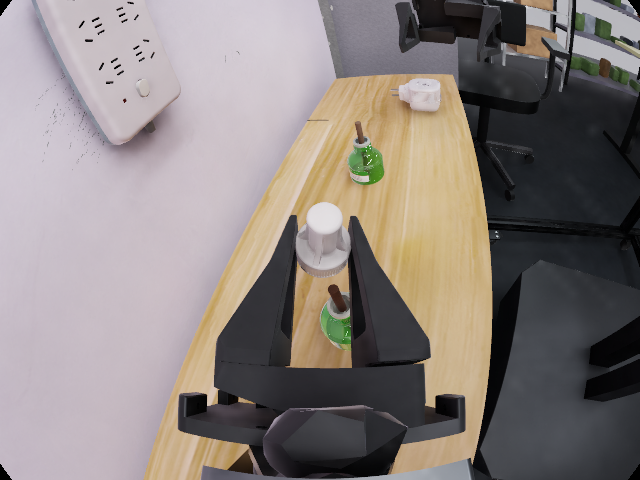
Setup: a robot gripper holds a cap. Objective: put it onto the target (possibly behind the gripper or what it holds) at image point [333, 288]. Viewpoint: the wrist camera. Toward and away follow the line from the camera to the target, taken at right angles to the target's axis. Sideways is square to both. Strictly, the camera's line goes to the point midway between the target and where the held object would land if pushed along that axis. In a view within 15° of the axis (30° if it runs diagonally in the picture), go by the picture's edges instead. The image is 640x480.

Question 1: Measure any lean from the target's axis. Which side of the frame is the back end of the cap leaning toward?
Right
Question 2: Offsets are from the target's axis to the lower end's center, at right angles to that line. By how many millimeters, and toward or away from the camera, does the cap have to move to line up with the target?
3 mm toward the camera.
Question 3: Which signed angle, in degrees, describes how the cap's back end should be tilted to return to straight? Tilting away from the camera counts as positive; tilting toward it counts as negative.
+18°
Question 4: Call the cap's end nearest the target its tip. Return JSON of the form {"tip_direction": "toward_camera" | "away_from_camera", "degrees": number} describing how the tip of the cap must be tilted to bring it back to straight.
{"tip_direction": "toward_camera", "degrees": 18}
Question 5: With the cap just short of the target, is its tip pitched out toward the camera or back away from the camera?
Back away from the camera
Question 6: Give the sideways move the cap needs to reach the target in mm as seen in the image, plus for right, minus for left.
-4 mm
